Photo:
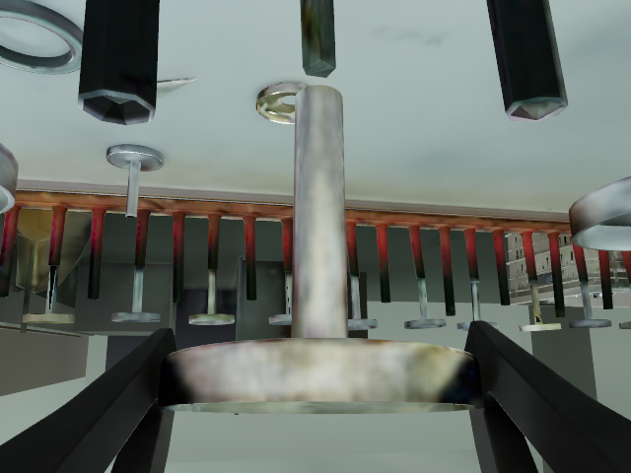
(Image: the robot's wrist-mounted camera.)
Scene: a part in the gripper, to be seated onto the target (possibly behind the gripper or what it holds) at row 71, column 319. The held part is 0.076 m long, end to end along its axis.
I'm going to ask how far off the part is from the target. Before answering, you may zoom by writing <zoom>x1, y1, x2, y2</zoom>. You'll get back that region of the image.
<zoom>210, 30, 390, 210</zoom>
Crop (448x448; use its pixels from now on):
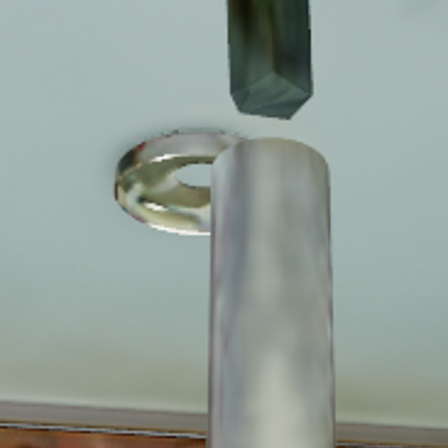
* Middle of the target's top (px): (271, 103)
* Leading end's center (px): (270, 174)
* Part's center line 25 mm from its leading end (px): (271, 390)
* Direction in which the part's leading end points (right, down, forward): [0.00, -0.94, 0.35]
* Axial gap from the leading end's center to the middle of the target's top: 9 mm
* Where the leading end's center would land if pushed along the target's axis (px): (269, 92)

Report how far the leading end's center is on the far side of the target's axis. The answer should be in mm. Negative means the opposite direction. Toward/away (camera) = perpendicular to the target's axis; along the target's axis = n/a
-2

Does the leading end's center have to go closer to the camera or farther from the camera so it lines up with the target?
Farther

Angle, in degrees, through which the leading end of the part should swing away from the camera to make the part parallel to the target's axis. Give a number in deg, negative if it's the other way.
-8.2

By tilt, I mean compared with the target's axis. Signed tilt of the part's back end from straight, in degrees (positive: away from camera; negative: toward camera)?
-8.2°
